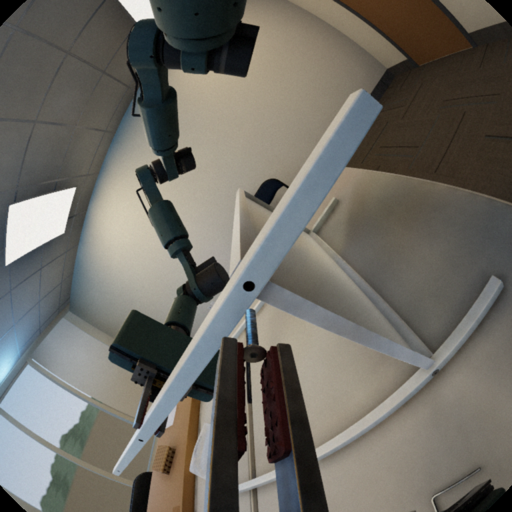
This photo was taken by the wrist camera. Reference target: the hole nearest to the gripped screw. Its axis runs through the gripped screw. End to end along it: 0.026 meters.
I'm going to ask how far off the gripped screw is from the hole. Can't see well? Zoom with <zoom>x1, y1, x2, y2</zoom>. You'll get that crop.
<zoom>200, 270, 300, 370</zoom>
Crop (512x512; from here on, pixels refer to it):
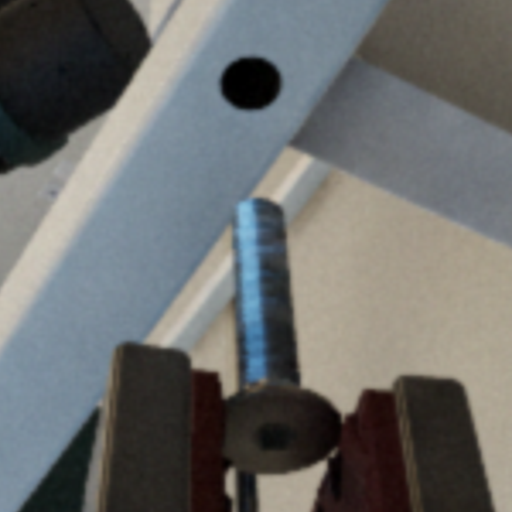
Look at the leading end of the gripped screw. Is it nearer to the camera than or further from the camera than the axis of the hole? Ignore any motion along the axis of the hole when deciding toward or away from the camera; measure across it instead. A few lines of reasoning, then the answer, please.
Leading end at (257,213), hole at (251,83)
Gap along the axis ≈ 19.7 mm
Pushed straight in, it lands at (248,106)
Its miss has a component of 22.4 px further from the camera
Scale that way ≈ 8.44 px/mm
Offset = 22.4 / 8.44 = 2.7 mm
=> Further
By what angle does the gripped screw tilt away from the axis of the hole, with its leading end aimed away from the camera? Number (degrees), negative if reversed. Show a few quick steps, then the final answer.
Leading end at (257,213)
20 mm back along its center line: (269,379)
If it were straight, that would be at (270,361)
The difference has a component of 19.6 px further from the camera
At about 9.5 px/mm, that's 19.6 / 9.5 = 2.1 mm
Its back end leans asin(2.1 / 20) = 6° that way, so its leading end points nearer to the camera
=> -6
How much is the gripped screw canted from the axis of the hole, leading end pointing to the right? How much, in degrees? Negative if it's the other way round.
1
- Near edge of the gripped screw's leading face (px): (255,193)
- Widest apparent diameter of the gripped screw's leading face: 54 px
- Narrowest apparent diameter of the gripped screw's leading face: 40 px
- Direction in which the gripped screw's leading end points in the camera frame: [-0.06, -0.46, 0.89]
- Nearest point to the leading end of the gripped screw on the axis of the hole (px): (260,189)
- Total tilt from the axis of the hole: 6 degrees
